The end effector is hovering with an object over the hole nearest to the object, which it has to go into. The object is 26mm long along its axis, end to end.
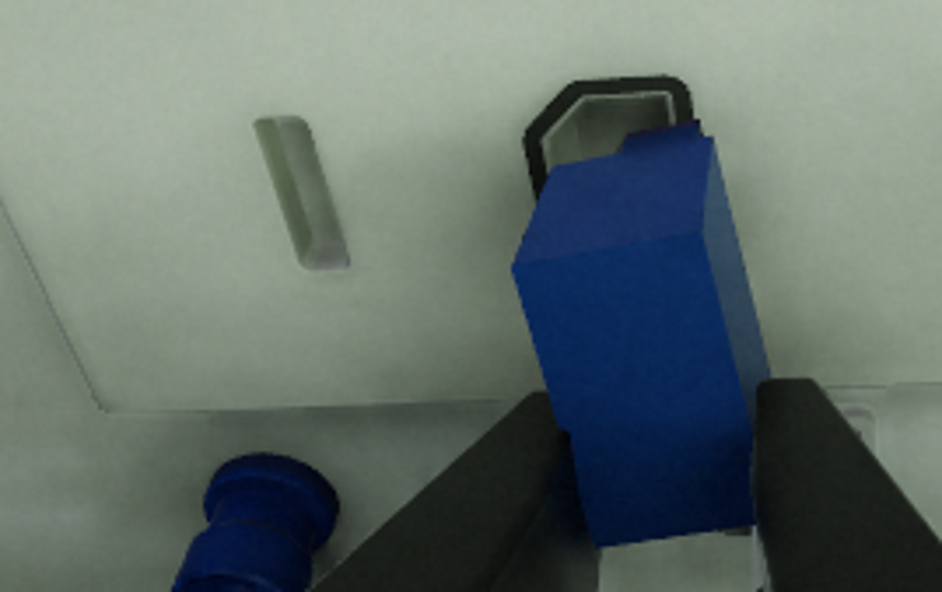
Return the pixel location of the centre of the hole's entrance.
(621, 194)
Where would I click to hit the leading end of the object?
(674, 221)
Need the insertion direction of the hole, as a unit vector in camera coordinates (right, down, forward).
[0.06, -0.54, 0.84]
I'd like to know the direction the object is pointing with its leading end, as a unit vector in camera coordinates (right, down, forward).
[0.08, -0.30, 0.95]
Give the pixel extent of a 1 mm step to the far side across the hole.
9.4
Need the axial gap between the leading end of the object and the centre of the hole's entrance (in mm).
3
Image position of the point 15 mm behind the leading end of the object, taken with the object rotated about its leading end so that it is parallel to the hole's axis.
(664, 355)
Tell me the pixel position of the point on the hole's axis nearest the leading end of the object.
(618, 214)
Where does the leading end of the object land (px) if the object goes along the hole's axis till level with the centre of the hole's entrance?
(676, 201)
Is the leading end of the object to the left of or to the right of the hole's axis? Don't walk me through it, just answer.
right
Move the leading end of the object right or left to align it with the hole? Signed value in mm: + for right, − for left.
-5
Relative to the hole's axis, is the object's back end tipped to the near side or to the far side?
near side
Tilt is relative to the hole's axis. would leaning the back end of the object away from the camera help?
yes
